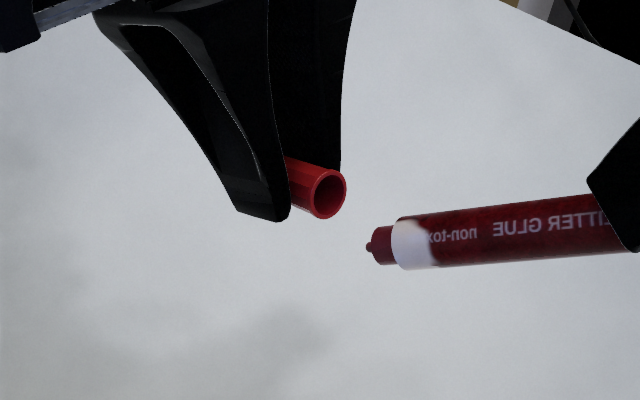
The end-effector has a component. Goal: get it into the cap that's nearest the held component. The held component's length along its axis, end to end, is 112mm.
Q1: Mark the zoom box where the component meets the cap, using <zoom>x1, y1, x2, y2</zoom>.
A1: <zoom>210, 90, 510, 390</zoom>
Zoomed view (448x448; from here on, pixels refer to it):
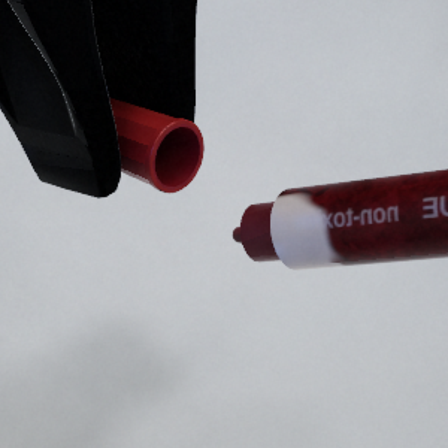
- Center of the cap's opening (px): (177, 157)
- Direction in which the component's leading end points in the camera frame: [-0.77, 0.11, 0.62]
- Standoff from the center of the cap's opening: 20.4 mm
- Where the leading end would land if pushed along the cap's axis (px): (156, 204)
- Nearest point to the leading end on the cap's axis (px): (255, 186)

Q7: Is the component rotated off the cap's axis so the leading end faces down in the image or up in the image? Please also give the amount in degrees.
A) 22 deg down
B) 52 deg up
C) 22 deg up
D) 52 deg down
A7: A
